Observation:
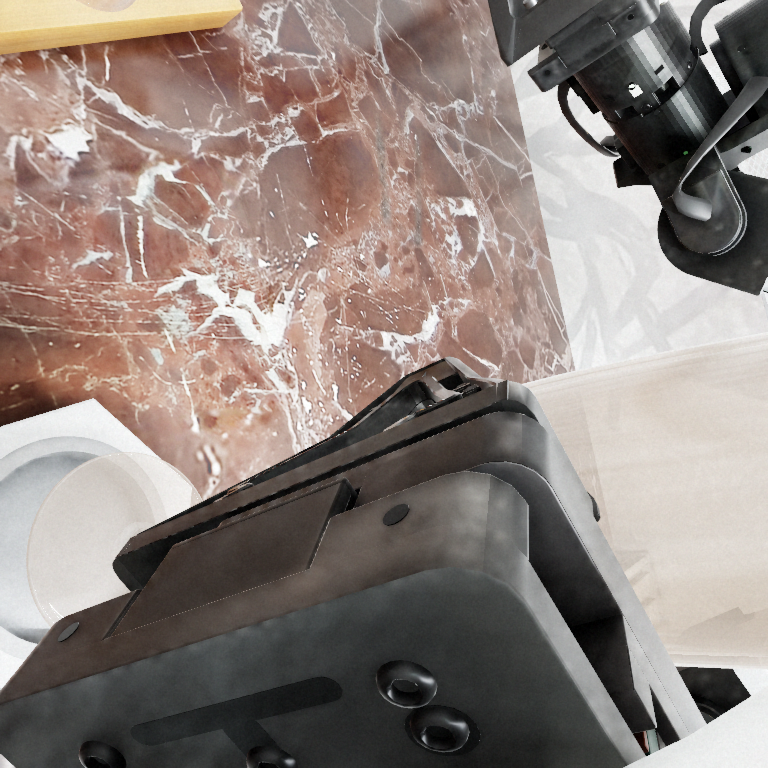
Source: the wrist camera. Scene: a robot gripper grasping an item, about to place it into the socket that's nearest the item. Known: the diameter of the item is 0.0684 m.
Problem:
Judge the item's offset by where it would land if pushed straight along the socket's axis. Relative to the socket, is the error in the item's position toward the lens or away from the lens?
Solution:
Away from the lens

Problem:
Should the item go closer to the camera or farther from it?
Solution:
Closer

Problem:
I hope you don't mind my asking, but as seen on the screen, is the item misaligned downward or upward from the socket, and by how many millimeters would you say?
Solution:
Downward, 4.2 mm

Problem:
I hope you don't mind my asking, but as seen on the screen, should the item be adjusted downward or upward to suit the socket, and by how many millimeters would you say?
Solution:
Upward, 4.2 mm

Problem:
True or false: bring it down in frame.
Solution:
False
